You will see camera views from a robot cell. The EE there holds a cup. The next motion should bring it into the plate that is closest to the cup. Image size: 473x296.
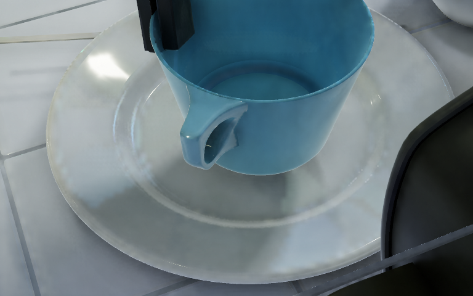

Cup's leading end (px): (259, 123)
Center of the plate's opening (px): (250, 104)
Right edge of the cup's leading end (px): (328, 123)
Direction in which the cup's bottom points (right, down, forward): [0.01, 0.66, 0.75]
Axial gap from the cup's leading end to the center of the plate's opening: 4.5 mm
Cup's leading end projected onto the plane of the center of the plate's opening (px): (259, 129)
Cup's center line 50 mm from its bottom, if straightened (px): (258, 46)

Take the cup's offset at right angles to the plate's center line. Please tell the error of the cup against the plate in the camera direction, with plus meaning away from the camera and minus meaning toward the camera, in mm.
-18.1 mm

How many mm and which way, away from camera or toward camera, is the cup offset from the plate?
18.1 mm toward the camera.

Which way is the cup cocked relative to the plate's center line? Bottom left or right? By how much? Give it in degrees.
Left, 1°
